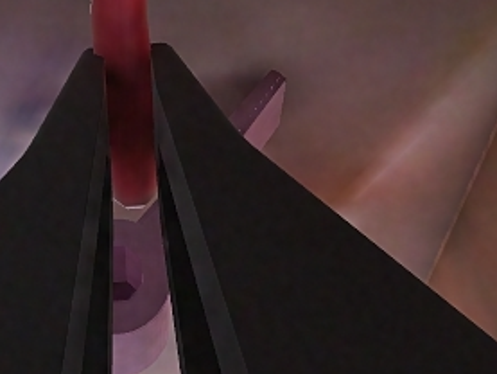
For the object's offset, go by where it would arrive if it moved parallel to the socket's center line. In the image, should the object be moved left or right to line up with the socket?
Left
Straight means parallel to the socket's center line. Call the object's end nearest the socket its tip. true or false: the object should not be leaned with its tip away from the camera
false
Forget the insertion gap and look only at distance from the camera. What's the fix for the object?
Move it away from the camera.
